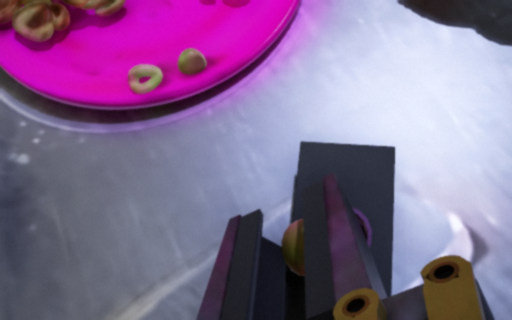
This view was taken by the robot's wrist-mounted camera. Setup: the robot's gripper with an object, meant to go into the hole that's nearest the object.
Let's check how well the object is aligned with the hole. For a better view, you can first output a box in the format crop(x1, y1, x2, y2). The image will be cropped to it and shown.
crop(210, 140, 390, 320)
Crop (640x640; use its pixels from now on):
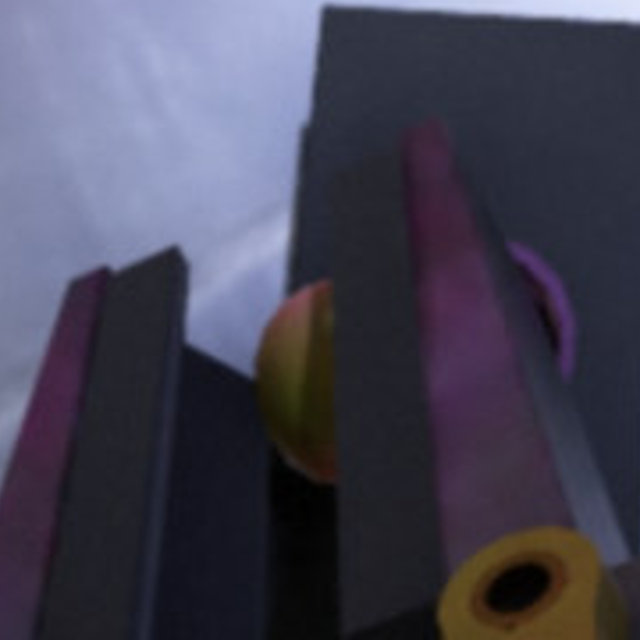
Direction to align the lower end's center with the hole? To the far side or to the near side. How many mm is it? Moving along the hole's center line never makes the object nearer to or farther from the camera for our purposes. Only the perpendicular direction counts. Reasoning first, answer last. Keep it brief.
Lower end at [345, 384], hole at [471, 353]
Gap along the axis ≈ 3.3 mm
Pushed straight in, it lands at [346, 393]
Its miss has a component of 35.7 px to the near side
Scale that way ≈ 9.6 px/mm
Offset = 35.7 / 9.6 = 3.7 mm
=> Far side, 3.7 mm
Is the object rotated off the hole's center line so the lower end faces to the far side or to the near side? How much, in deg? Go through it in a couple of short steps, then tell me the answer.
Lower end at [345, 384]
10 mm back along its center line: [331, 358]
If it were straight, that would be at [340, 354]
The difference has a component of 3.6 px to the near side
At about 10.18 px/mm, that's 3.6 / 10.18 = 0.4 mm
Its upper end leans asin(0.4 / 10) = 2° that way, so its lower end points to the far side
=> Far side, 2°
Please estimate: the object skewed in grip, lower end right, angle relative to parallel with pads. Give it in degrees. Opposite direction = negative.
-11
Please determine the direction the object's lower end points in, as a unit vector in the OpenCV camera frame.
[0.21, 0.39, 0.90]
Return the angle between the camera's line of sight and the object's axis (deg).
16°
